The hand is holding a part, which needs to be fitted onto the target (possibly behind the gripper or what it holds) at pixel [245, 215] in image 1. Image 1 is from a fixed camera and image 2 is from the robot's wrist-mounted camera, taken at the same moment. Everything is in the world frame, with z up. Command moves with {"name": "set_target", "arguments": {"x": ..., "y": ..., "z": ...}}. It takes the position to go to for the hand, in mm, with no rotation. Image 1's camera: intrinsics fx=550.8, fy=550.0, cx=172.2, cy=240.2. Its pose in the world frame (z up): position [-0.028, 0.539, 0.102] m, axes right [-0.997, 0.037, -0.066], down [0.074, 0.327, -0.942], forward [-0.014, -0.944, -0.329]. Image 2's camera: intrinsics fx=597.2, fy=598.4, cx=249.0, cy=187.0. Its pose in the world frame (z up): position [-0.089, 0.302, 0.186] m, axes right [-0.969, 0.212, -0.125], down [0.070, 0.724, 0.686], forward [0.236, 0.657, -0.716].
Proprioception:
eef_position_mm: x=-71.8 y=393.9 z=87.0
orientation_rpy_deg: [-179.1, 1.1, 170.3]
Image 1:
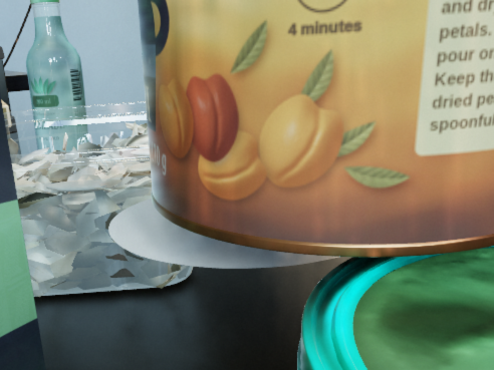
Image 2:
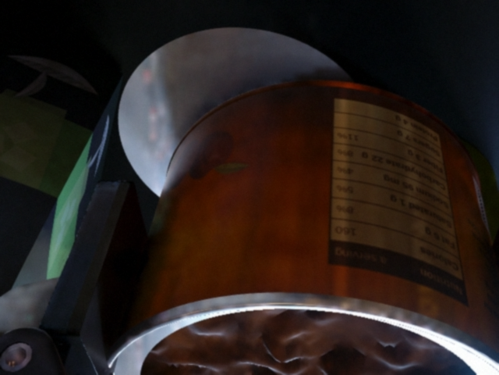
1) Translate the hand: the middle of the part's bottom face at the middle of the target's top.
{"name": "set_target", "arguments": {"x": -53.3, "y": 377.7, "z": 76.8}}
